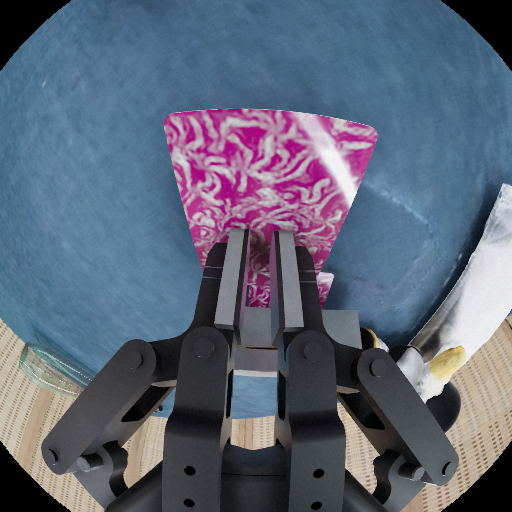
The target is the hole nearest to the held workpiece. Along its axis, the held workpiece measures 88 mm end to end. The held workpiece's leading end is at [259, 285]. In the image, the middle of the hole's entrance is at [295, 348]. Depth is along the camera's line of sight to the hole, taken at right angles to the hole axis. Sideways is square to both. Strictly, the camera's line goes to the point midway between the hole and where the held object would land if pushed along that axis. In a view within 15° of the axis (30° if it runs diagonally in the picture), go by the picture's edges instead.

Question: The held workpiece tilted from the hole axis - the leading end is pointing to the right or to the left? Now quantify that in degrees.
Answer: 1° left
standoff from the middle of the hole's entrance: 23 mm

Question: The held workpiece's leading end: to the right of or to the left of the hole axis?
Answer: left

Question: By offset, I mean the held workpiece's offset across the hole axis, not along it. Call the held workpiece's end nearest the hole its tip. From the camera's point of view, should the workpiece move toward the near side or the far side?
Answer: Toward the near side.

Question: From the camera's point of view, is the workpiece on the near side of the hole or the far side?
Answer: The far side.
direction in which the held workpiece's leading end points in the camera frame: [-0.03, 0.58, 0.81]
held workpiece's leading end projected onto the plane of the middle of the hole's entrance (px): [257, 303]
